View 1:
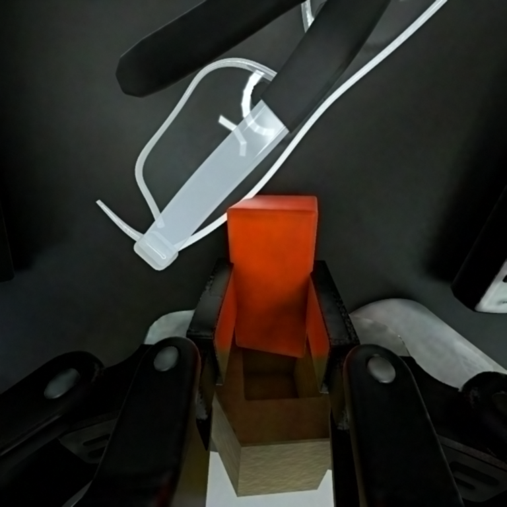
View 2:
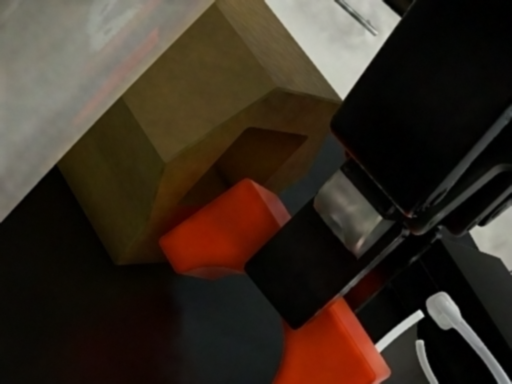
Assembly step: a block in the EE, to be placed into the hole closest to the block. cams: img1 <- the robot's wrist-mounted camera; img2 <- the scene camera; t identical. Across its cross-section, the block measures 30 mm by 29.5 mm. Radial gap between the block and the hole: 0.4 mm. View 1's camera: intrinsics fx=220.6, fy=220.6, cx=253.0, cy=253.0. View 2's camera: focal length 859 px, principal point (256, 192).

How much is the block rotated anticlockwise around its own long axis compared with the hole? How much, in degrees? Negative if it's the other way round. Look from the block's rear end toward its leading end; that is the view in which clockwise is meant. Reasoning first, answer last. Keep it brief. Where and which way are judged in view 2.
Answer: Across its leading end, its midline runs from (175, 245) to (262, 184)
Matched to the hole, that would run from (184, 245) to (254, 183)
So it's rolled about 19° clockwise
Answer: -19
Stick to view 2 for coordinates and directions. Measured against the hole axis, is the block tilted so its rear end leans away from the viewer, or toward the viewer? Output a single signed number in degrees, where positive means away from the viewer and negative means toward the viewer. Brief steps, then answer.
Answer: If it were straight, the block would be seen about 67° from end-on
It's seen about 73° from end-on
Its rear end leans 73 - 67 = 6° away from the viewer, so its leading end points toward the viewer
Answer: +6
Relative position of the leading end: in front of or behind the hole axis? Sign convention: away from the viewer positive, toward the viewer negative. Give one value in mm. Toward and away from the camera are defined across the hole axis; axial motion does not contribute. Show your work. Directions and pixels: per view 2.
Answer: View 2: leading end at (218, 215), hole at (244, 169)
View 1: leading end at (274, 328), hole at (277, 361)
Let g be the gap along the axis, d the offset away from view 2's camera, and s the offset to the right in view 2
s ≈ -13.0 mm
In view 2 it looks 6.3 mm out along the axis: 0.91 g + 0.42 d + 0.01 s = 6.3
In view 1 it looks -4.3 mm across the axis (right is positive): -0.99 d - 0.17 s = -4.3
Solving: g = 4.0 mm, d = 6.6 mm
Answer: +6.6
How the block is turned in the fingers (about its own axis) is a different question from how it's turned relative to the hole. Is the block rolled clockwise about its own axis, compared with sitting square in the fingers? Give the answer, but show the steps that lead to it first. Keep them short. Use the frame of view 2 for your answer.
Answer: Across its leading end, its midline runs from (175, 245) to (262, 184)
Square in the fingers, that would run from (179, 245) to (258, 183)
So it's rolled about 10° clockwise
Answer: yes
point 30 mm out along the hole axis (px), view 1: (287, 308)
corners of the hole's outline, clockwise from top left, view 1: (241, 334), (301, 333), (324, 396), (244, 400)
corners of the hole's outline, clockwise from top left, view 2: (247, 126), (310, 136), (241, 206), (175, 205)
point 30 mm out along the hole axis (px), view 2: (304, 255)
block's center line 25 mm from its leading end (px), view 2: (265, 290)
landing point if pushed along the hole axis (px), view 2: (211, 203)
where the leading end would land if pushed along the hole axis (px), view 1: (273, 334)
